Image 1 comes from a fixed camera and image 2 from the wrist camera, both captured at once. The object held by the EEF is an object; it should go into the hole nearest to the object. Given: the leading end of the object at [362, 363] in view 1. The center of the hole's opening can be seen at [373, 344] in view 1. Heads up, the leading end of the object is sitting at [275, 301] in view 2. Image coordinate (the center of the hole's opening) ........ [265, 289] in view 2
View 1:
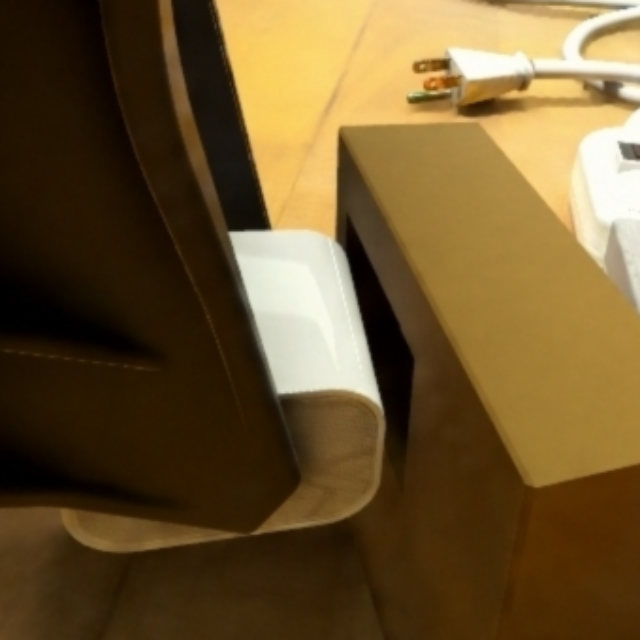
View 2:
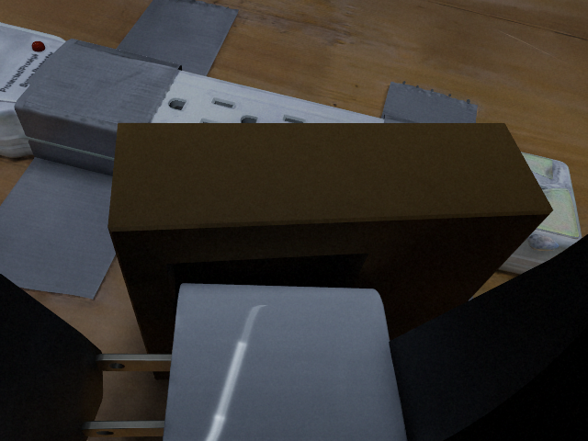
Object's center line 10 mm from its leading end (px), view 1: [300, 368]
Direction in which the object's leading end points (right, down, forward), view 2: [-0.05, -0.80, 0.59]
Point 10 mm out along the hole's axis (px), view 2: [270, 330]
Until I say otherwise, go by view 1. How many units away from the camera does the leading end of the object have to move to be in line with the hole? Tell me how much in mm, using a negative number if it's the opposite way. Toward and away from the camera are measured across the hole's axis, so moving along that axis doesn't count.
0.4
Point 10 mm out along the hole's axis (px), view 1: [312, 353]
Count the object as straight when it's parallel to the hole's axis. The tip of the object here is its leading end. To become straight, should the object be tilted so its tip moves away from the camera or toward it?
It should be tilted so its tip moves away from the camera.
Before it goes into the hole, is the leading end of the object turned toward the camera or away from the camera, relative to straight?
toward
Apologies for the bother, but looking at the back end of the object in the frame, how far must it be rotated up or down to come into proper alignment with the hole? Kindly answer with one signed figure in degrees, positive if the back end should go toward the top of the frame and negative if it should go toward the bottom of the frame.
-4°
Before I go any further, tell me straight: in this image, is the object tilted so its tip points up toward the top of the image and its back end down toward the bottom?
No
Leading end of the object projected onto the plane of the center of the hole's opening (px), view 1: [375, 361]
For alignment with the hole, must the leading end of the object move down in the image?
No
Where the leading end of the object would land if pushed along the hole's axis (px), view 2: [274, 293]
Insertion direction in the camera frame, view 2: [-0.14, -0.81, 0.57]
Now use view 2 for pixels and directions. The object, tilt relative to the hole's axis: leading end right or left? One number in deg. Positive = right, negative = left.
5
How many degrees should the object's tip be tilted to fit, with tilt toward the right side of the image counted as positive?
-5°
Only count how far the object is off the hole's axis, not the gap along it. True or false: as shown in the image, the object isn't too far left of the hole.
True
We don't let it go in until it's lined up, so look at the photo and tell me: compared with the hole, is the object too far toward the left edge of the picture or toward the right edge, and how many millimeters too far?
Toward the right edge, 1.8 mm
